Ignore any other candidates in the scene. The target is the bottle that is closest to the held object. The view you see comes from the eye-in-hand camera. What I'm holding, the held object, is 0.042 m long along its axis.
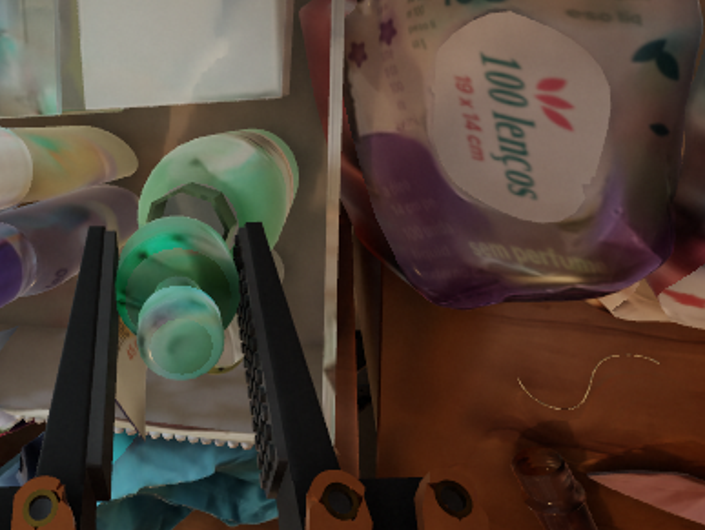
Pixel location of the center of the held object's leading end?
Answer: (175, 270)

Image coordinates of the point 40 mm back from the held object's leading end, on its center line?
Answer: (181, 342)

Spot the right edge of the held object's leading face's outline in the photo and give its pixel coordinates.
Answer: (233, 268)

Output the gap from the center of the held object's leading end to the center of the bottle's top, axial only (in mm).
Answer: 14 mm

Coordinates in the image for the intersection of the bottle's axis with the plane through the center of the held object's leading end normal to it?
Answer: (173, 241)

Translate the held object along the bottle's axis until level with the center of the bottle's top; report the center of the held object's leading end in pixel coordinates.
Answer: (187, 258)

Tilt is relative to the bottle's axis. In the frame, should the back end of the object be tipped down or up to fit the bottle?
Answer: up

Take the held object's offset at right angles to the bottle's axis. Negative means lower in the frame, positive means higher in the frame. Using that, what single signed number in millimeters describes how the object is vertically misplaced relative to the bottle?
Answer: -9 mm

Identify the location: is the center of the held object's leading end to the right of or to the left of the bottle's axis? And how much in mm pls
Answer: Right, 1 mm

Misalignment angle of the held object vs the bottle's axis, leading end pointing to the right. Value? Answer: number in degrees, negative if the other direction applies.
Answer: -17

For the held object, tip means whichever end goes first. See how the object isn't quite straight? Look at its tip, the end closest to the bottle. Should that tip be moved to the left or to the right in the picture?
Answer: Right
